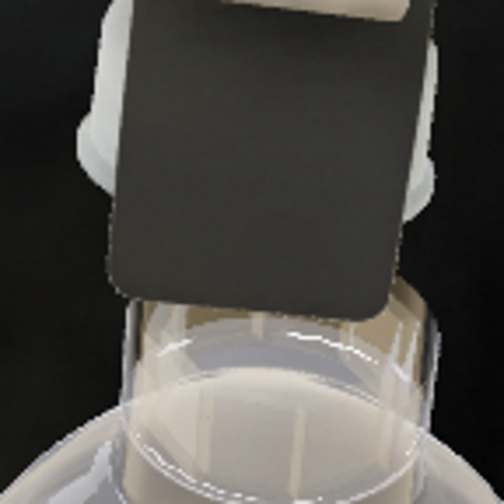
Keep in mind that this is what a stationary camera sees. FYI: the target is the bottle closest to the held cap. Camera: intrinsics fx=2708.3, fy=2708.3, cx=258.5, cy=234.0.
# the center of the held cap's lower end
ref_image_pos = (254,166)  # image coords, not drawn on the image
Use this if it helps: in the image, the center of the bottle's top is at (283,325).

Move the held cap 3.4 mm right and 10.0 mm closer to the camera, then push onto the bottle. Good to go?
Not yet. Swing the held cap's rear end 2 deg left and 12 deg closer to the camera, pivoting on its bottom. Then make that move, and guide it straight on.
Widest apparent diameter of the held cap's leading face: 358 px
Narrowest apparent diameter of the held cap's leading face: 136 px
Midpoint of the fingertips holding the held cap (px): (256,211)
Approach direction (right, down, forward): [-0.07, 0.81, 0.58]
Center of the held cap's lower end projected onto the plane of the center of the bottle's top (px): (248,249)
